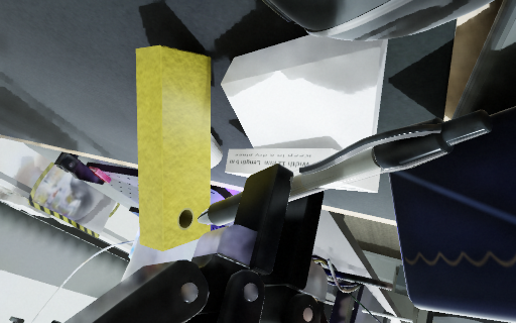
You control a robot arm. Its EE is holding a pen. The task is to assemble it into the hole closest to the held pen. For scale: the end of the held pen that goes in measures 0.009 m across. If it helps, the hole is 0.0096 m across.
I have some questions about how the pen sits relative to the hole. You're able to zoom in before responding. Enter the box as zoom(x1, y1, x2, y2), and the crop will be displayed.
zoom(160, 180, 270, 290)
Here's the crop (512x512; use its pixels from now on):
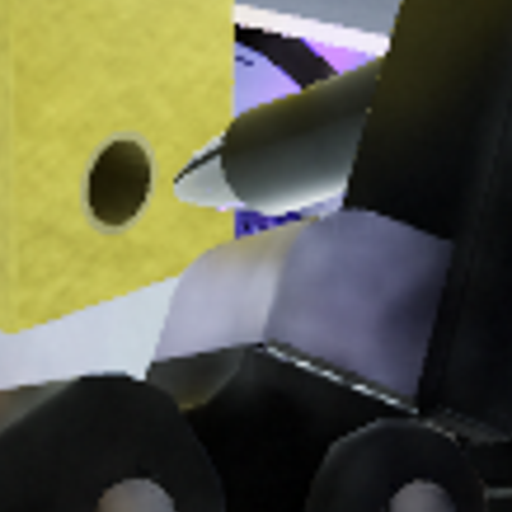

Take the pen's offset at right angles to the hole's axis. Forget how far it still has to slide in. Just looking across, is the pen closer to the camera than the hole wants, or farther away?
farther away

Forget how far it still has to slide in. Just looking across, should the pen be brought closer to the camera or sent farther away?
closer

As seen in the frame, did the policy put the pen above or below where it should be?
Above

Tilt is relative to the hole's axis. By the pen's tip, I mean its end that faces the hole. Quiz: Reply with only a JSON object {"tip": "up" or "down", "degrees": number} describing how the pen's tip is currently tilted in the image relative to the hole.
{"tip": "down", "degrees": 14}

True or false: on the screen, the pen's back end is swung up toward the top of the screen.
True

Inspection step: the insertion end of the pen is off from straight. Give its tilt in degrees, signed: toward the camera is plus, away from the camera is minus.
-23°

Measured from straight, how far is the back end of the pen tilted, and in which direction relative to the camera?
23°, toward the camera

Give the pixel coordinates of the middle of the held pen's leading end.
(187, 185)

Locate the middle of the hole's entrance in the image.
(119, 182)

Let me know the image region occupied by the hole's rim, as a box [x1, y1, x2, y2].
[87, 139, 150, 226]

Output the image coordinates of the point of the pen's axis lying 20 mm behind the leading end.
(278, 154)

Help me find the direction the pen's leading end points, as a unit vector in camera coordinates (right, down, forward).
[-0.58, 0.28, 0.77]

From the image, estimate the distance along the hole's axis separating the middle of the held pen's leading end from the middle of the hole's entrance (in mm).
6.6

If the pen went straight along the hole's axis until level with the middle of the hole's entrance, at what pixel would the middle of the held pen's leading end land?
(145, 176)

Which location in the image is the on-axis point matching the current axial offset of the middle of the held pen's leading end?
(162, 192)
